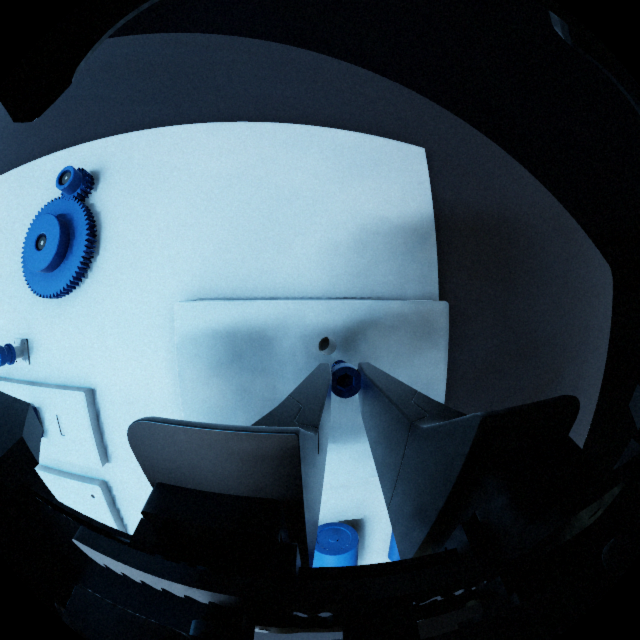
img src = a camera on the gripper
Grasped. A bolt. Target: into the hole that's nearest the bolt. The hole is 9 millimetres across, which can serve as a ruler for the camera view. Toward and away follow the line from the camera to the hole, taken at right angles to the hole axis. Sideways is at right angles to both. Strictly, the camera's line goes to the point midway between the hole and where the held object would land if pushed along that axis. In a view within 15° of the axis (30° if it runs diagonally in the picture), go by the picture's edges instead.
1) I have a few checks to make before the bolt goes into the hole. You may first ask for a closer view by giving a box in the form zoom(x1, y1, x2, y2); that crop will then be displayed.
zoom(280, 300, 380, 400)
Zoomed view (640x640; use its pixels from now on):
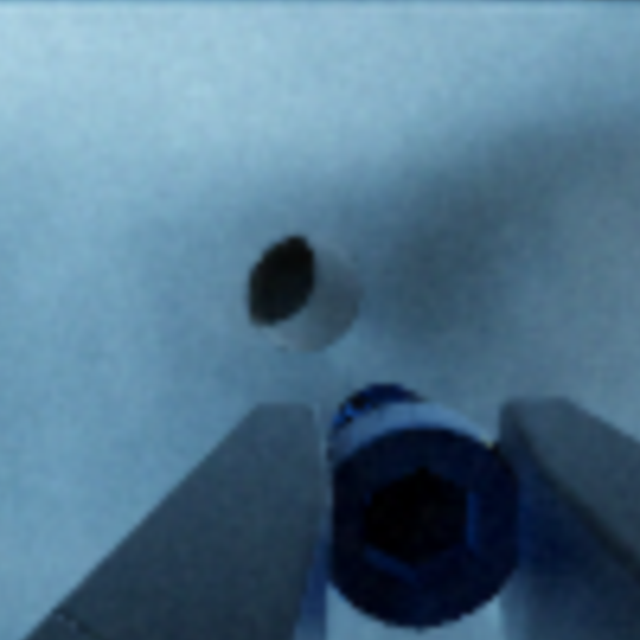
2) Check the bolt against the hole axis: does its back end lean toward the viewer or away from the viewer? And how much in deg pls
toward, 11°
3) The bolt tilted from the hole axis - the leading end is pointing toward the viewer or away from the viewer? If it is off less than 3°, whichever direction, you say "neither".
away
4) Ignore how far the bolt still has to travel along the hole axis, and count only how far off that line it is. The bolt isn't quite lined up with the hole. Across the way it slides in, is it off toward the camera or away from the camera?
away
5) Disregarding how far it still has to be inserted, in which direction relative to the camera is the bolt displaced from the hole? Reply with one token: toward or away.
away
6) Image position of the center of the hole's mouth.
(305, 293)
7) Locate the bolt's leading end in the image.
(383, 435)
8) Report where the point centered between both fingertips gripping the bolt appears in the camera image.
(387, 481)
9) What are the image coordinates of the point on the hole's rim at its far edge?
(353, 323)
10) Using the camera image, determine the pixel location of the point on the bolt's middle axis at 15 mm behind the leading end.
(401, 480)
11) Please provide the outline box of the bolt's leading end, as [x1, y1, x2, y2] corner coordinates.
[329, 381, 438, 488]
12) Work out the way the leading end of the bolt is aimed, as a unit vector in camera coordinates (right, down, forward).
[-0.01, -0.02, 1.00]
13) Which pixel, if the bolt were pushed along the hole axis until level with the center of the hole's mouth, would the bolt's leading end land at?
(349, 411)
